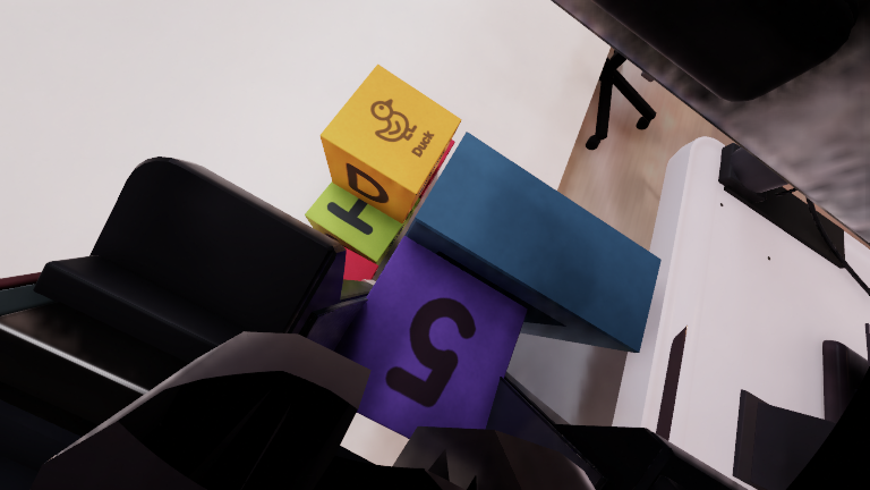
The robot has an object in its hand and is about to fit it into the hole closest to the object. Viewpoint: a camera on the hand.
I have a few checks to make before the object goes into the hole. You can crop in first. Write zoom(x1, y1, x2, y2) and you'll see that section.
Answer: zoom(300, 150, 640, 490)
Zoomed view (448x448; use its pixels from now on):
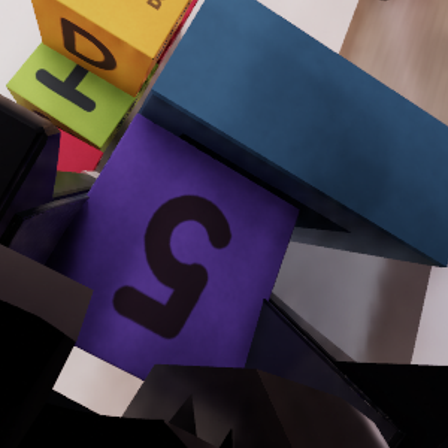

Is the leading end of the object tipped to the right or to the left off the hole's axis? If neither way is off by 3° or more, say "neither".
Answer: neither

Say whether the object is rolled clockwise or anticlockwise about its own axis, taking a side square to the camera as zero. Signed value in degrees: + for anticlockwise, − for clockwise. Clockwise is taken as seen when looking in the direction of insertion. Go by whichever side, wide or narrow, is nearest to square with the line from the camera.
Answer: -12

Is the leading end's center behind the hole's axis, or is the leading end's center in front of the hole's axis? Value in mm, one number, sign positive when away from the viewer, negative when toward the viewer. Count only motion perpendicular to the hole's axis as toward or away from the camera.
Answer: -0.3

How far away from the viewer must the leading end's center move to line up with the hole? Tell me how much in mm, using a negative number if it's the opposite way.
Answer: +0.3

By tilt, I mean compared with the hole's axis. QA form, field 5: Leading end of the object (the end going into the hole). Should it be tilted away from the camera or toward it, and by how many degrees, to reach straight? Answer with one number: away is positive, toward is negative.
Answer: -4°
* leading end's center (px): x=191, y=176
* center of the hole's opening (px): x=231, y=188
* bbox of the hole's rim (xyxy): [148, 132, 351, 232]
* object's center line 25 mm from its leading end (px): x=154, y=249
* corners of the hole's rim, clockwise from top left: x=148, y=158, x=183, y=132, x=351, y=232, x=260, y=223
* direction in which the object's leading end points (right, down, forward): [0.44, -0.81, 0.38]
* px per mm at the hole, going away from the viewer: 0.7
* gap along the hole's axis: 2.3 mm
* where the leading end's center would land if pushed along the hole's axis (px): x=194, y=170
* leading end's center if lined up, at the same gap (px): x=228, y=195
